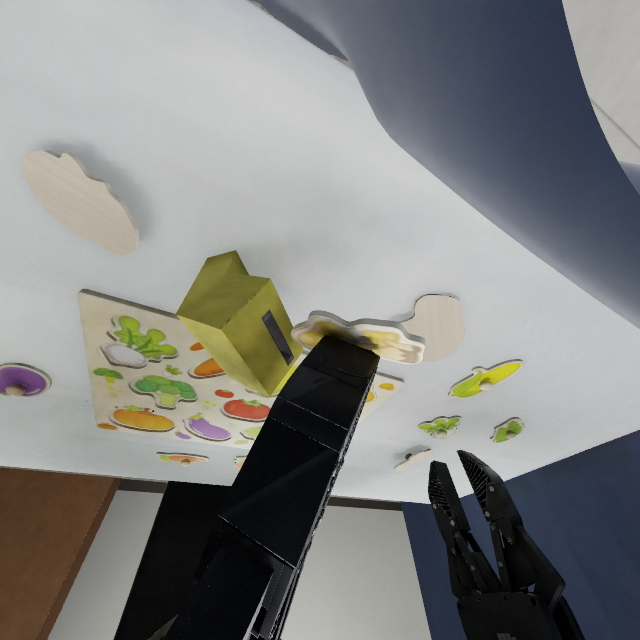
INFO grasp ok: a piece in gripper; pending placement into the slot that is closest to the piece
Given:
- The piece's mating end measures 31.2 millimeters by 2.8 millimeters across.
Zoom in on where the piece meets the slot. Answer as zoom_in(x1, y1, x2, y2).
zoom_in(220, 230, 470, 480)
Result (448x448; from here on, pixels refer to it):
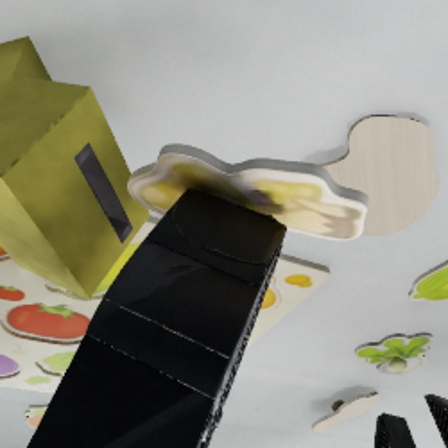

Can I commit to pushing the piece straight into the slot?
Not yet. Swing the piece's back end 12° toward the bottom of the picture and 11° further from the camera, pivoting on its leading end. Twist it 16° clockwise, as seen from its back end. Move the piece 0.0023 m toward the bottom of the picture. Then slide it straight in.

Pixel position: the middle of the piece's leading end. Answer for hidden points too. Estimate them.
[140, 199]

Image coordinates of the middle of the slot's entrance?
[106, 196]

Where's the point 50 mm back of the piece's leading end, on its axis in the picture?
[290, 199]

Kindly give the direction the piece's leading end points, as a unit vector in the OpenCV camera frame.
[-0.76, 0.05, 0.65]

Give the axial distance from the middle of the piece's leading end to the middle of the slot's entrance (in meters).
0.0135 m

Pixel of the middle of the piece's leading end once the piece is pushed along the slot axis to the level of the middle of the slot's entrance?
[107, 189]

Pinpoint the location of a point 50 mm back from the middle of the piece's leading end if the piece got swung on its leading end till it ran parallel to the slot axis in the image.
[297, 246]

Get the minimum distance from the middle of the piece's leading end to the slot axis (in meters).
0.0024 m

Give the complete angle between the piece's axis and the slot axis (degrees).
16°
